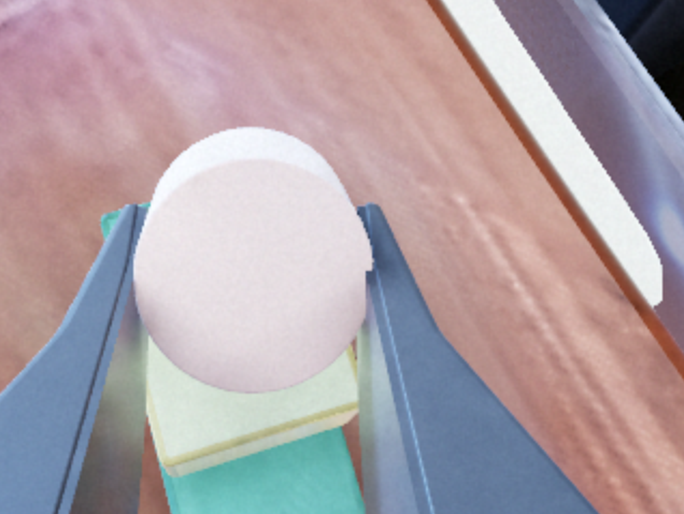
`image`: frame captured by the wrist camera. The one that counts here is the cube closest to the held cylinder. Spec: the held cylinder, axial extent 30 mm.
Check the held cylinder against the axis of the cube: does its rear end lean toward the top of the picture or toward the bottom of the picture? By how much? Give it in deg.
down, 24.2°
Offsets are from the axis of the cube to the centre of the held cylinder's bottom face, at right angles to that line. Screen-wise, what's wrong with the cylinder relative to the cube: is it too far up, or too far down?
It's too far up on the screen.
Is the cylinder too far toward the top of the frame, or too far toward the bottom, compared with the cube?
Too far toward the top
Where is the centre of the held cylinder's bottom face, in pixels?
[250, 228]
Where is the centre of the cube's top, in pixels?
[238, 337]
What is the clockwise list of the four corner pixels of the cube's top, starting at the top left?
[108, 272], [310, 212], [372, 404], [162, 472]
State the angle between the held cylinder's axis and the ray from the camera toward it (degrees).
11.1°
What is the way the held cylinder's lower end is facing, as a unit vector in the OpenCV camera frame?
[-0.07, -0.07, 1.00]
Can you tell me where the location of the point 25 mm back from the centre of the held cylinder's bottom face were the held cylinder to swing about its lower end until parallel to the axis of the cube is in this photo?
[256, 181]
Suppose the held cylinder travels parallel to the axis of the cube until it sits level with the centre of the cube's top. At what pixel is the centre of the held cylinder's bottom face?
[247, 244]
